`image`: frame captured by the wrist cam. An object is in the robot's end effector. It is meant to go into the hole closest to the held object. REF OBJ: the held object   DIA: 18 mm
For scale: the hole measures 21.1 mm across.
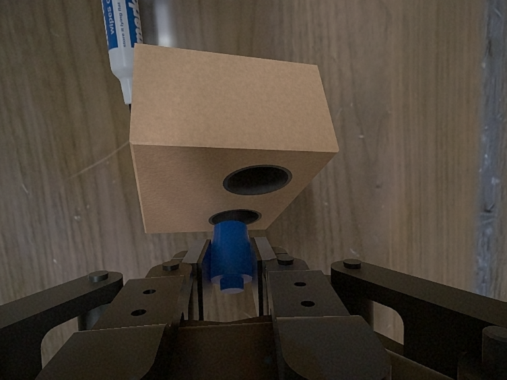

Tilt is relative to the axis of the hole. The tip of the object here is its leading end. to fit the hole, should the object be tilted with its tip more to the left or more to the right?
left
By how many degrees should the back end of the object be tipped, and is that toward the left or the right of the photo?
3°, toward the right.
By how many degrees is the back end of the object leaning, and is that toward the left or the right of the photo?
3°, toward the left.
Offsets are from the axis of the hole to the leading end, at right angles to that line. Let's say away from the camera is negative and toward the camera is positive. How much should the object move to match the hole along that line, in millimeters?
+4 mm
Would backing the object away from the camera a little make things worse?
Yes
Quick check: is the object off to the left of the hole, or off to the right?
It's off to the left.
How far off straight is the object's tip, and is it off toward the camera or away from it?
7°, away from the camera
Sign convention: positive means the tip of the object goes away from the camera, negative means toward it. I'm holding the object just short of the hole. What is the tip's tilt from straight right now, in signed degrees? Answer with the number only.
7
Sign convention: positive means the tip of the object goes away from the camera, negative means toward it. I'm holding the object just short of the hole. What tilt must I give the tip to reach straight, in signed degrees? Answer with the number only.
-7
